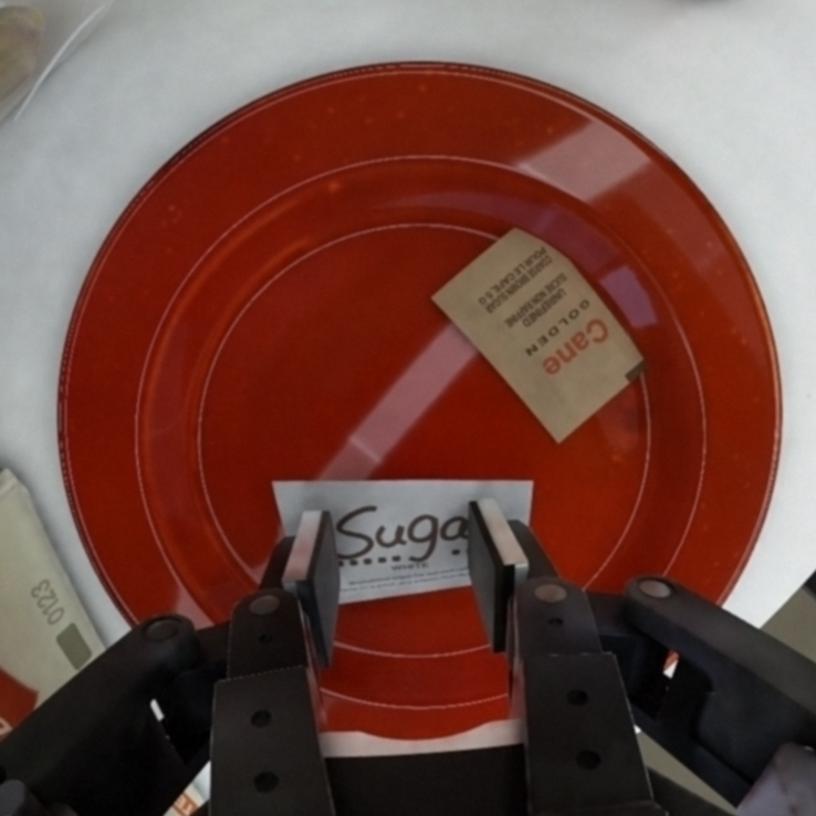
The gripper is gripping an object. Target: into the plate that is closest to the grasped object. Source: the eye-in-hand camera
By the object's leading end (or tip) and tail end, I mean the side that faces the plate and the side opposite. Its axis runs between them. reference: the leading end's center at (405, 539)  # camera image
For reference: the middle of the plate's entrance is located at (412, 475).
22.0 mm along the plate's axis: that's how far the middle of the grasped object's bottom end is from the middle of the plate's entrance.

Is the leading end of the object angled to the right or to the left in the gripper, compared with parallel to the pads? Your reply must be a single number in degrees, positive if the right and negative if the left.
1
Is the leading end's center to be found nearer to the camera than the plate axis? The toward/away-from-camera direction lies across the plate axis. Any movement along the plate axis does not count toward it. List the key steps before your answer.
Leading end at (405, 539), plate at (412, 475)
Gap along the axis ≈ 22.0 mm
Pushed straight in, it lands at (405, 508)
Its miss has a component of 32.7 px further from the camera
Scale that way ≈ 3.11 px/mm
Offset = 32.7 / 3.11 = 10.5 mm
Final answer: no
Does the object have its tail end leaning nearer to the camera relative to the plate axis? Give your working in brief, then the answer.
If it were straight, the object would be seen about 26° from end-on
It's seen about 38° from end-on
Its tail end leans 38 - 26 = 12° further from the camera, so its leading end points nearer to the camera
Final answer: no
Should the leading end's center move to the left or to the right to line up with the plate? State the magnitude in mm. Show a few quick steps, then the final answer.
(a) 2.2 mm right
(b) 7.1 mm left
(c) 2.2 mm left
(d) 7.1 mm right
Leading end at (405, 539), plate at (412, 475)
Gap along the axis ≈ 22.0 mm
Pushed straight in, it lands at (405, 508)
Its miss has a component of 7.4 px to the left
Scale that way ≈ 3.32 px/mm
Offset = 7.4 / 3.32 = 2.2 mm
Final answer: a
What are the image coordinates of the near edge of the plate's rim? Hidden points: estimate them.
(409, 74)
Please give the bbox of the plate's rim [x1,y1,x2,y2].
[61, 75, 755, 743]
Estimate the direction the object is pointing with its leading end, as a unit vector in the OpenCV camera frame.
[-0.05, -0.61, 0.79]
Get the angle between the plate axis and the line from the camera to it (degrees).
18°
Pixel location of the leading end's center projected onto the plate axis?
(413, 502)
